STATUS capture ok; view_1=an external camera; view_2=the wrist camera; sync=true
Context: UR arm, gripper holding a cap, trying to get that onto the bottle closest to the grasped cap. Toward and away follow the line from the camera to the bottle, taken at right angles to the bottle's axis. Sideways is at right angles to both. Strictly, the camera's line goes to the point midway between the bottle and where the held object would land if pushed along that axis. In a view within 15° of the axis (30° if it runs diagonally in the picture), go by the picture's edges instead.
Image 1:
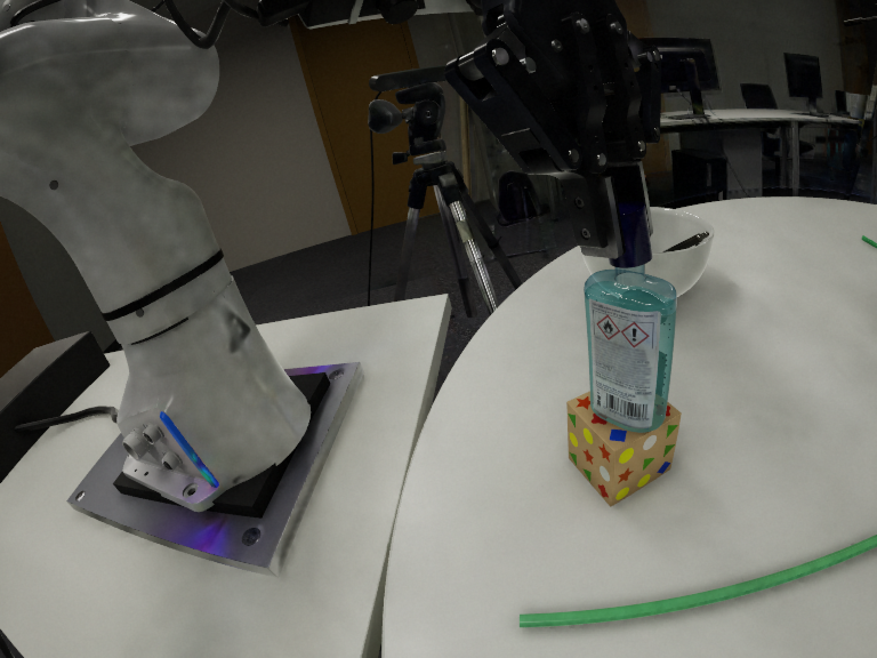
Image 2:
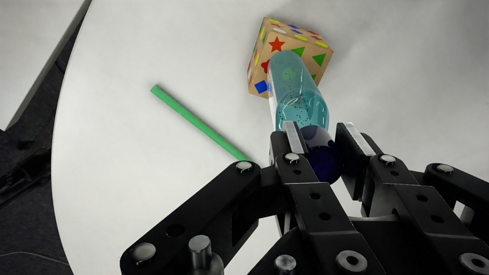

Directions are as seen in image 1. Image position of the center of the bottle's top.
(630, 278)
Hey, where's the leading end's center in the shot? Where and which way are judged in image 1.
(631, 259)
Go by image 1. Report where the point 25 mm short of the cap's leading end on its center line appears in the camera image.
(621, 210)
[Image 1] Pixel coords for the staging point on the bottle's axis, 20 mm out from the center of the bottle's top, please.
(628, 240)
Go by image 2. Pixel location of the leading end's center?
(311, 143)
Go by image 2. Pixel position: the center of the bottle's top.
(304, 135)
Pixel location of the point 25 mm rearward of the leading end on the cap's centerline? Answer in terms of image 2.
(319, 166)
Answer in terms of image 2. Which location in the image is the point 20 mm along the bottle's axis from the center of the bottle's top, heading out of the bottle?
(310, 155)
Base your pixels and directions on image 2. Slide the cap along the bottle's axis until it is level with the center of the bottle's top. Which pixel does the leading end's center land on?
(308, 134)
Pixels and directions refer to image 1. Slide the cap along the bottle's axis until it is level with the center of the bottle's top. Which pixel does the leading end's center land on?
(631, 276)
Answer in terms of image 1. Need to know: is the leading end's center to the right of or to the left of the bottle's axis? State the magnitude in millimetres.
right, 0.5 mm
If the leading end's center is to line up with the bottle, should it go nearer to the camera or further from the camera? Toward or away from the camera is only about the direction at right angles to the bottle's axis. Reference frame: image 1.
nearer
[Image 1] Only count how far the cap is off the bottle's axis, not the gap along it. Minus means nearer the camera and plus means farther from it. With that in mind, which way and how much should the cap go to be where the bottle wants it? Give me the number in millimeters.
-2.0 mm
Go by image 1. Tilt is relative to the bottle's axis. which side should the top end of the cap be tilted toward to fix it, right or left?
right
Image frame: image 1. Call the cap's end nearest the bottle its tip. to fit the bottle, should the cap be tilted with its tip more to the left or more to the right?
left
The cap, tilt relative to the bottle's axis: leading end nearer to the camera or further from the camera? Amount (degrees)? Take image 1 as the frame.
nearer, 1.6°
